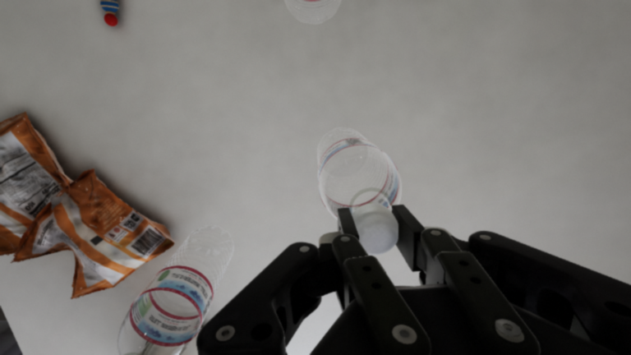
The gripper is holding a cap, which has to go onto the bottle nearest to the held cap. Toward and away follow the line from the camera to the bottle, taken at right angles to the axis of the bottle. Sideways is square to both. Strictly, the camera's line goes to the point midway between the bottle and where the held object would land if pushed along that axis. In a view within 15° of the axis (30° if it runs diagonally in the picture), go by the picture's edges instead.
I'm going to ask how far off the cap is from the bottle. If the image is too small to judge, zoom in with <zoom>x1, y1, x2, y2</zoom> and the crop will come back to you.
<zoom>320, 170, 420, 270</zoom>
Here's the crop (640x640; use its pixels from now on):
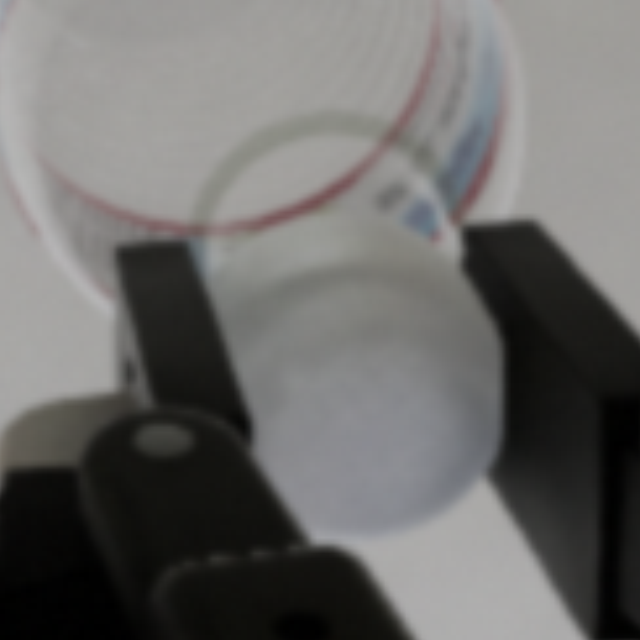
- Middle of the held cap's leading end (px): [331, 353]
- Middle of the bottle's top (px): [349, 290]
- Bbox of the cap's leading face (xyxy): [179, 210, 483, 491]
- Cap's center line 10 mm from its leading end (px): [354, 402]
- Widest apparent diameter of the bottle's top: 243 px
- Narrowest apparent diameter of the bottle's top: 214 px
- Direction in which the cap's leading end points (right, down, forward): [-0.01, -0.26, 0.97]
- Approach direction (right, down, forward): [-0.02, -0.30, 0.95]
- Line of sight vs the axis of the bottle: 28 degrees
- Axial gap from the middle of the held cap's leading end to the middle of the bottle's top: 2.2 mm
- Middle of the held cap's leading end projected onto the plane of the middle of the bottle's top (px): [326, 343]
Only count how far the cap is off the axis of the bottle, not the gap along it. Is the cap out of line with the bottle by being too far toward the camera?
No
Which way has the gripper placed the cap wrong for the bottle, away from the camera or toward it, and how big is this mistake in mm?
Away from the camera, 4.0 mm.
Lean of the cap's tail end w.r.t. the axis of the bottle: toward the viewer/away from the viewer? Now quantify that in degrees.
2 degrees toward
